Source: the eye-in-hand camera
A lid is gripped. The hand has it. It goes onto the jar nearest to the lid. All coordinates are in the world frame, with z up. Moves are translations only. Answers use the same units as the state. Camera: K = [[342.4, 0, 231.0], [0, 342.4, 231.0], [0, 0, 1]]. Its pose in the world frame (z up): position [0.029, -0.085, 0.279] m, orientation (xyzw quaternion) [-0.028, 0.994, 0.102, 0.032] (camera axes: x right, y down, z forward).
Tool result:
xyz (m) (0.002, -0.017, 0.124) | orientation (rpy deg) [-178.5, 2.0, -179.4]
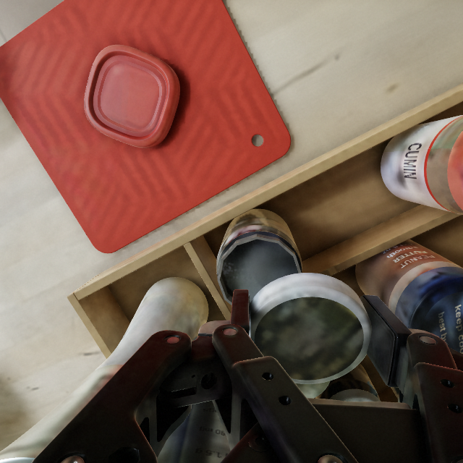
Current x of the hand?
0.002
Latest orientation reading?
[-178.5, 2.0, -179.4]
